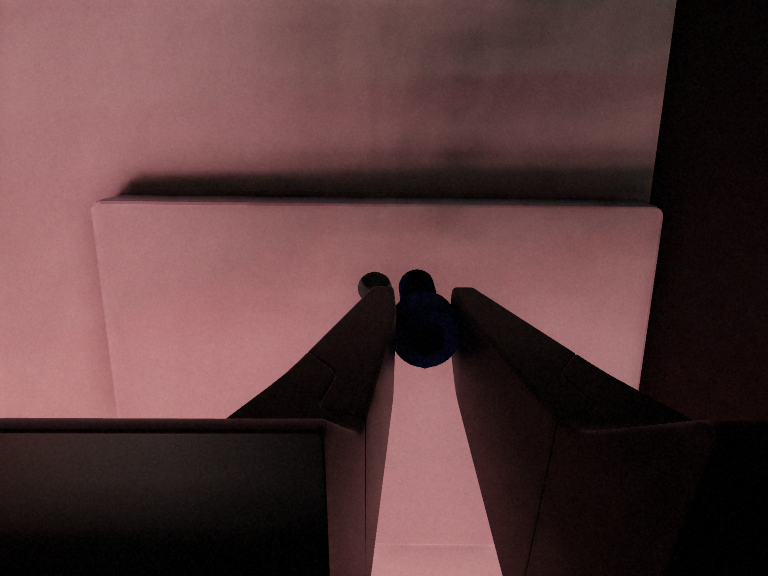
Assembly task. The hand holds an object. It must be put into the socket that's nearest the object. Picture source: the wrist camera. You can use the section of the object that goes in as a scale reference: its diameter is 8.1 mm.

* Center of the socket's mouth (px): [375, 288]
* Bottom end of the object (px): [416, 285]
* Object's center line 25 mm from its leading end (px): [424, 329]
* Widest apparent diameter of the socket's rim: 33 px
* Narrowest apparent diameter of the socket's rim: 32 px
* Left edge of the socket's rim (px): [358, 288]
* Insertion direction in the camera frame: [0.01, -0.26, 0.97]
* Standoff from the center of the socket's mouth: 21 mm
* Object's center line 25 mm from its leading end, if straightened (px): [422, 319]
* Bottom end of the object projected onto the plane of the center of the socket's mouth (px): [412, 265]
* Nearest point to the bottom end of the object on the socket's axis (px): [373, 311]

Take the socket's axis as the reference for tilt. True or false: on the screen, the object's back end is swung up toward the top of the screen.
False

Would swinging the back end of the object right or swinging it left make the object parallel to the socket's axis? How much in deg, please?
Left, 1 degree

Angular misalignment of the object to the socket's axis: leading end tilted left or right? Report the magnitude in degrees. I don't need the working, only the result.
Left, 1 degree

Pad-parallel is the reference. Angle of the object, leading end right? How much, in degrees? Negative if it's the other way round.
0

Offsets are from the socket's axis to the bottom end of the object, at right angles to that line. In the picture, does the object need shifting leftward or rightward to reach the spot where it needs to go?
It needs shifting leftward.

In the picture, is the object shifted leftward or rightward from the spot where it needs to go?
It's shifted rightward.

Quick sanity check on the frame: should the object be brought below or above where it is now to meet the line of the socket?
Below

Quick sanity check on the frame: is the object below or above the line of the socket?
Above
